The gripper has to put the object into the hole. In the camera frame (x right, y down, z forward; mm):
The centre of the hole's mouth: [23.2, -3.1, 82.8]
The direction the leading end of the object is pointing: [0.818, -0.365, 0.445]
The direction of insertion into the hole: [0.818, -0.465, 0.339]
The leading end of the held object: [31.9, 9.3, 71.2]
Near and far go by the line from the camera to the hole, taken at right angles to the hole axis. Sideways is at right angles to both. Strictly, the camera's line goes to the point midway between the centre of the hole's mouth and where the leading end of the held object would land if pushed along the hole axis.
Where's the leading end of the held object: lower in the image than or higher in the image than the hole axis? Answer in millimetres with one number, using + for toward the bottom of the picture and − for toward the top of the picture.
17.4
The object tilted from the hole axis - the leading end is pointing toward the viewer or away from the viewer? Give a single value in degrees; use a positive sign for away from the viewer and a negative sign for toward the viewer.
8
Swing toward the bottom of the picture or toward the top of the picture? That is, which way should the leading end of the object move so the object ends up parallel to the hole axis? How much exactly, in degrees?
Up, 3°
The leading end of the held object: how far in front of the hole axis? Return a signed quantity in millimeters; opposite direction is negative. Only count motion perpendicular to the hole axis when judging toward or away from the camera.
7.4
